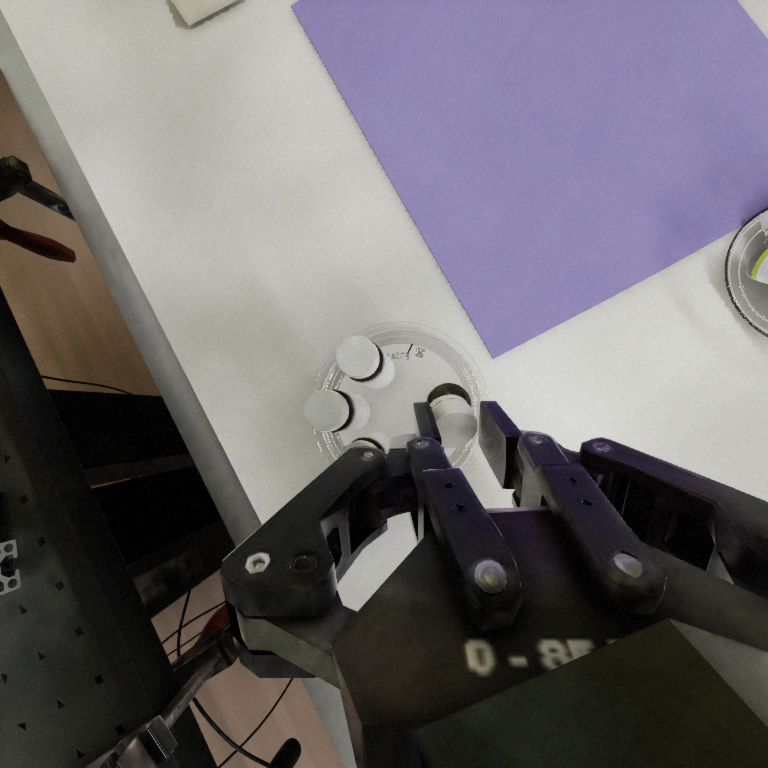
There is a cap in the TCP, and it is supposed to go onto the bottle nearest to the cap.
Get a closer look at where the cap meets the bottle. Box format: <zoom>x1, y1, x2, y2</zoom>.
<zoom>380, 370, 490, 480</zoom>
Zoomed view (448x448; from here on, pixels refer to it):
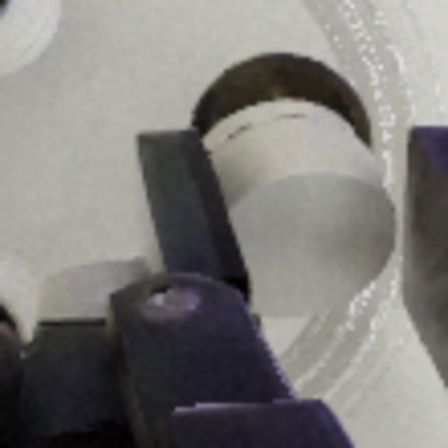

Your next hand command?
Tilt the cap's tail end 12° left and 38° up in the image, pivoting on its leading end. Shift the cap 1.7 mm right and 3.8 mm up in the image. Then slide it straight on.

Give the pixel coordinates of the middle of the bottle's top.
x=282, y=141

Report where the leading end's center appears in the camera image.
x=272, y=171

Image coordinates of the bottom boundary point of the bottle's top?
x=283, y=215

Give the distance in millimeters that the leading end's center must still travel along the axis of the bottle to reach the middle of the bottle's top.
Hard to tell from nearly end-on: probably 11 to 31 mm. A look from the side would help.

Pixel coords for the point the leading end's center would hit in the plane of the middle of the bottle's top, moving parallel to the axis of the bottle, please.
x=269, y=172

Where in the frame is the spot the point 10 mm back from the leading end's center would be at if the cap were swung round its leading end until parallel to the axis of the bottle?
x=275, y=171
